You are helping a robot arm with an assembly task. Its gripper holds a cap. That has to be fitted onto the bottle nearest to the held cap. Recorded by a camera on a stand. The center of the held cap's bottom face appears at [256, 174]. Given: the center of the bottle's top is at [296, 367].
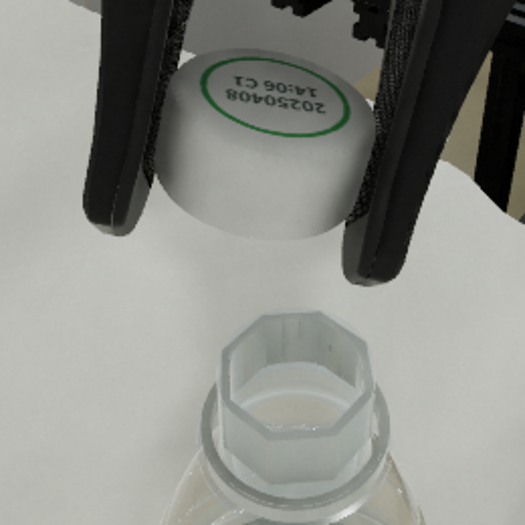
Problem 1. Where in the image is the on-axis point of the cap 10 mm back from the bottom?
[270, 119]
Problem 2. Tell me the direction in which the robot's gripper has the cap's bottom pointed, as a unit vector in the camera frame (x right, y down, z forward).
[-0.23, 0.87, 0.43]
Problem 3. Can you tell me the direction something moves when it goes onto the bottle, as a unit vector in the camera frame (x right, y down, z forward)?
[-0.02, 0.85, 0.52]
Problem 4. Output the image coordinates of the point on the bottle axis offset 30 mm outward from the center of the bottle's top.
[297, 226]
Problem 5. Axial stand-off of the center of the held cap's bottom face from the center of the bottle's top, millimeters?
29.5 mm
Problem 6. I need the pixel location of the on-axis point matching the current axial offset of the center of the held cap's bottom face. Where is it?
[297, 228]
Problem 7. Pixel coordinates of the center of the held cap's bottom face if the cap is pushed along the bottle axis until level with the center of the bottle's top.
[259, 310]
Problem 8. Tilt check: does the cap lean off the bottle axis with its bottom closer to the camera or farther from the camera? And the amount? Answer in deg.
5° closer
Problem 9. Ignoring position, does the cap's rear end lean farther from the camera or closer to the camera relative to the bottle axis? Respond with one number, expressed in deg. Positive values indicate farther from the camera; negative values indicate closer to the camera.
5
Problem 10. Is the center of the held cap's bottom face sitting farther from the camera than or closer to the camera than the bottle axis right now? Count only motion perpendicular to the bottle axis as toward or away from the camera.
Farther
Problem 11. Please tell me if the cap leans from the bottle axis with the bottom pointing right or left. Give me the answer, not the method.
Left
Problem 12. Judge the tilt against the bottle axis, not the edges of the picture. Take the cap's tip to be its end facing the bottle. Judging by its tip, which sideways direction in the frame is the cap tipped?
Left
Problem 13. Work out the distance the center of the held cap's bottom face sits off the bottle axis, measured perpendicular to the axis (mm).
13.3
